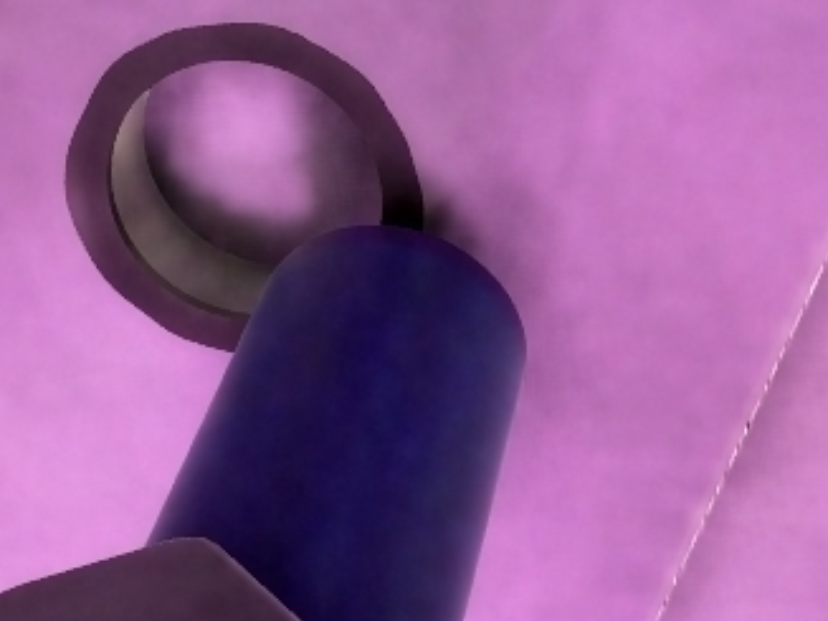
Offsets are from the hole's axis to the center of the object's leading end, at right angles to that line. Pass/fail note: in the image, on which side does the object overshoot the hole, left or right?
Right

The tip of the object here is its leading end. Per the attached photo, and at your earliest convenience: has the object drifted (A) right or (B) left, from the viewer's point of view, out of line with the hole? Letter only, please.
A

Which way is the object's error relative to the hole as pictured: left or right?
Right

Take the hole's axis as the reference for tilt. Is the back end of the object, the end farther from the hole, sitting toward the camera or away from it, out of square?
Away from it

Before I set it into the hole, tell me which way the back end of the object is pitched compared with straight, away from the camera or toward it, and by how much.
Away from the camera by 6°

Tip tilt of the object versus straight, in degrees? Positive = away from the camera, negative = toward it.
-6°

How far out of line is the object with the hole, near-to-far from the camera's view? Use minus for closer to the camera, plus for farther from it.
+2 mm

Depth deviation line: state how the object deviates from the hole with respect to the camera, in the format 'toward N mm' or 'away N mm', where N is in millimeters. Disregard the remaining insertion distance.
away 2 mm

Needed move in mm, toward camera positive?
2 mm
